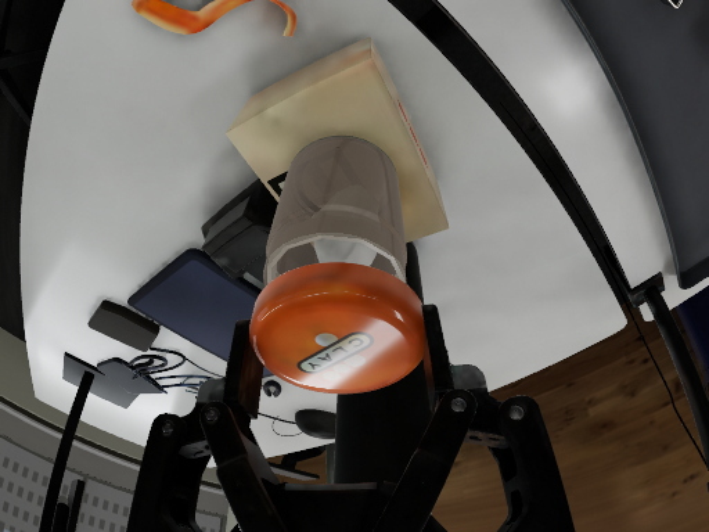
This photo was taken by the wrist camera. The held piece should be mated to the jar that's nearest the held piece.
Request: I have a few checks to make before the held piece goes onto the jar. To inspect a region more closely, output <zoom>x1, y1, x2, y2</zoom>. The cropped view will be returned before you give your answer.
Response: <zoom>200, 120, 470, 390</zoom>
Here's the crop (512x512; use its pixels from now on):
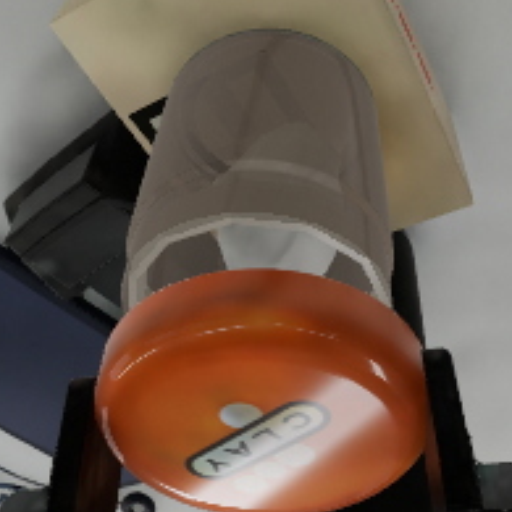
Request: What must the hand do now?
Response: Swing the held piece's tail end 5° away from the viewer, pivoting on its leading end. Shift the held piece 3 mm to the left and 3 mm away from the viewer. Then slide it straight on.
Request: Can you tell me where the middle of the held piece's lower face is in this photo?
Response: [264, 388]
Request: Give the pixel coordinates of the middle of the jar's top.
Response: [257, 315]
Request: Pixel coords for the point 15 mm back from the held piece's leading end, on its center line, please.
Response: [262, 444]
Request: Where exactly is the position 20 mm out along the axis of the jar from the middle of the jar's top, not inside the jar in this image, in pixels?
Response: [252, 382]
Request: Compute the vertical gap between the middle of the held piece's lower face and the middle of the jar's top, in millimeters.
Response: 23 mm
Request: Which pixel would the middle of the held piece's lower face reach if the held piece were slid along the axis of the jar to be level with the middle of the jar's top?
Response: [269, 308]
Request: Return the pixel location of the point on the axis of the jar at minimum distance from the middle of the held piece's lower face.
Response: [251, 395]
